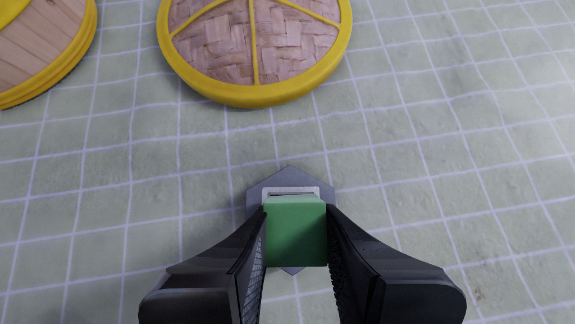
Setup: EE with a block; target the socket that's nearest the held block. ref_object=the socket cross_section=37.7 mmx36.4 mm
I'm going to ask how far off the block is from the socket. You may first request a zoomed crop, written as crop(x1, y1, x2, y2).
crop(230, 170, 330, 270)
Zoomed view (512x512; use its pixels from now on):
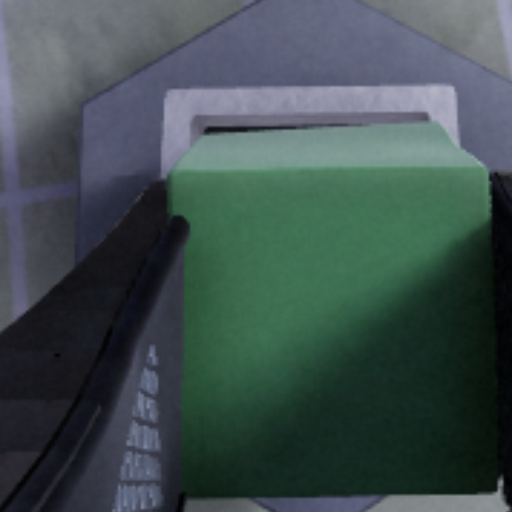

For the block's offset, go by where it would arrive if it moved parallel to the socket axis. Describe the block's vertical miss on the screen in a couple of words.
Too far down

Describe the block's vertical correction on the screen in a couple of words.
Move it up

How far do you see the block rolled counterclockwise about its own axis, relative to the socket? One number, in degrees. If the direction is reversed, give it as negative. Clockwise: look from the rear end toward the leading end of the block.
2

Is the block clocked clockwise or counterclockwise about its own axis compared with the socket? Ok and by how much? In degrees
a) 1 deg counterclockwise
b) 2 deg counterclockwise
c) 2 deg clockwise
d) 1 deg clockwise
b

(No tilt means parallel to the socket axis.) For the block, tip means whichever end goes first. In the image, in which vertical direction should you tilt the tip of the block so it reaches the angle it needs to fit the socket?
Down

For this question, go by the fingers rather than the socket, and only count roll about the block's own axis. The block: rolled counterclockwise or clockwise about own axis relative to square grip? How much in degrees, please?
2 deg counterclockwise

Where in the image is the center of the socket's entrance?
(312, 236)

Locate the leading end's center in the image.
(325, 248)

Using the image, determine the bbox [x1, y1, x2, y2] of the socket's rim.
[184, 110, 445, 370]

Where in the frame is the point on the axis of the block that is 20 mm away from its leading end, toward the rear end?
(329, 290)

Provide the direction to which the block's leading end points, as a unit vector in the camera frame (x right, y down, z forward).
[0.01, 0.05, 1.00]

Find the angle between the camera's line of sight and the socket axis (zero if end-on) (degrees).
2

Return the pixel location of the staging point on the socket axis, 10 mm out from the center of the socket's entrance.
(313, 238)

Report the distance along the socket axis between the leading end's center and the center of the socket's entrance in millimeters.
Hard to tell from nearly end-on: roughly 0 to 9 mm. A side view would help.

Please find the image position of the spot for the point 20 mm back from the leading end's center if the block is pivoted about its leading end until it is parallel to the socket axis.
(330, 255)

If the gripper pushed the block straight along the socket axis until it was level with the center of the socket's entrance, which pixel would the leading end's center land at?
(324, 246)

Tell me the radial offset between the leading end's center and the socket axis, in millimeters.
2.2
